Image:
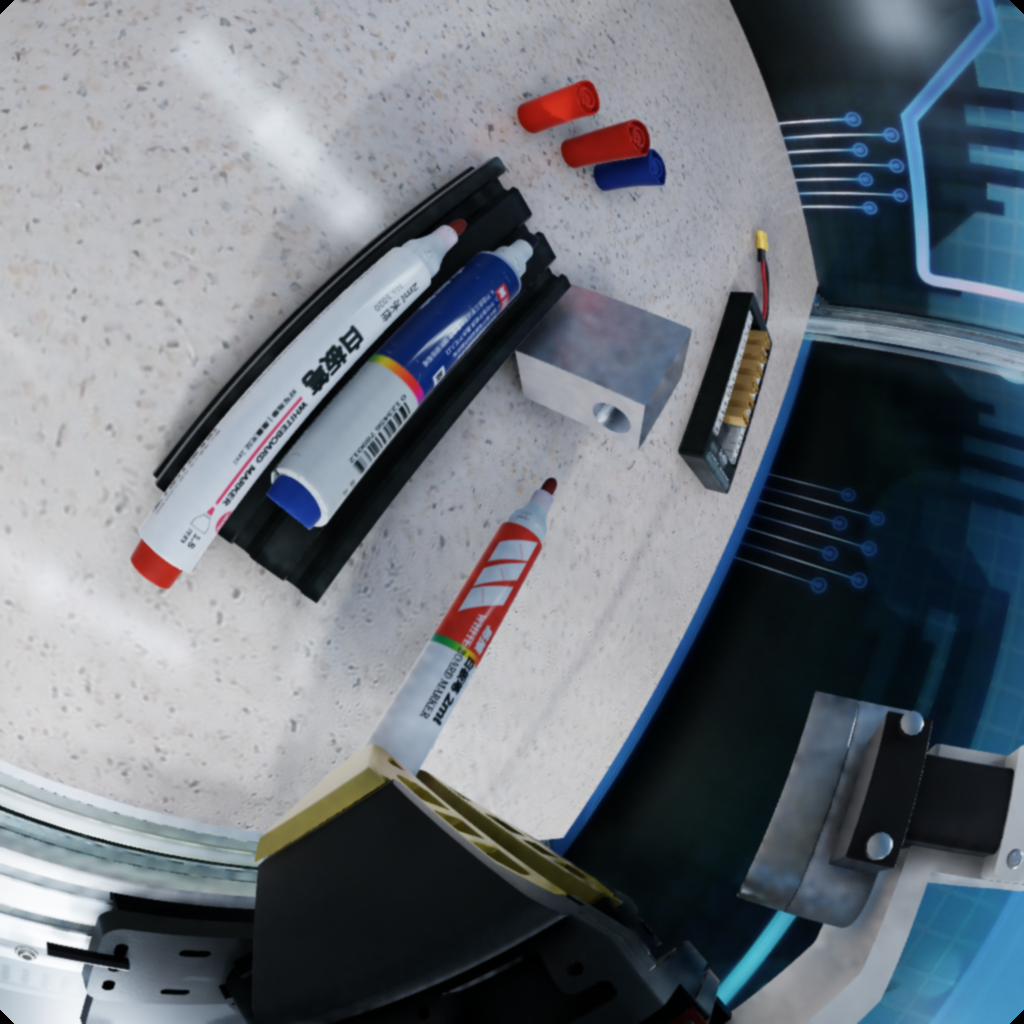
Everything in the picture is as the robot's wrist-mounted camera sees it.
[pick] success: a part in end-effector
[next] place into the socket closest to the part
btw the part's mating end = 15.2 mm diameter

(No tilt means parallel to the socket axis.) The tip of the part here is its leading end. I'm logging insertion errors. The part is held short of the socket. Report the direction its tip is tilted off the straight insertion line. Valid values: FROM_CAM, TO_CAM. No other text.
FROM_CAM
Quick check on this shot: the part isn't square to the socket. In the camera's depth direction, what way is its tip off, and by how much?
Away from the camera, 14.4°
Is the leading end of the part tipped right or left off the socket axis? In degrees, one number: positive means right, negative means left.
-3.9
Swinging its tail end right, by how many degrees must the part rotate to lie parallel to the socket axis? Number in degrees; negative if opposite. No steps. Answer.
-3.9
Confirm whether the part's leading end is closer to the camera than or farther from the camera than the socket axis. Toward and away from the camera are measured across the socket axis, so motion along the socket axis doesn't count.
Closer
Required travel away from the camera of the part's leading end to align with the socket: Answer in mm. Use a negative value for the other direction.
1.4
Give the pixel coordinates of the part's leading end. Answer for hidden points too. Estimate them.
[553, 478]
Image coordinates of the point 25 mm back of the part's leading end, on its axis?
[522, 534]
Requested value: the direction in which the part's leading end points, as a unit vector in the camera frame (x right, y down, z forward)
[0.45, -0.74, 0.50]
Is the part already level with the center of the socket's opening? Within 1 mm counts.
No
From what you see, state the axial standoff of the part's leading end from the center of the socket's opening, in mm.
33.8
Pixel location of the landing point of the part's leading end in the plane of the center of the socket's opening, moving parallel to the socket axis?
[601, 409]
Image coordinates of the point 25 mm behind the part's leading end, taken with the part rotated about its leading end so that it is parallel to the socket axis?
[513, 537]
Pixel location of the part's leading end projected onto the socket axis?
[565, 488]
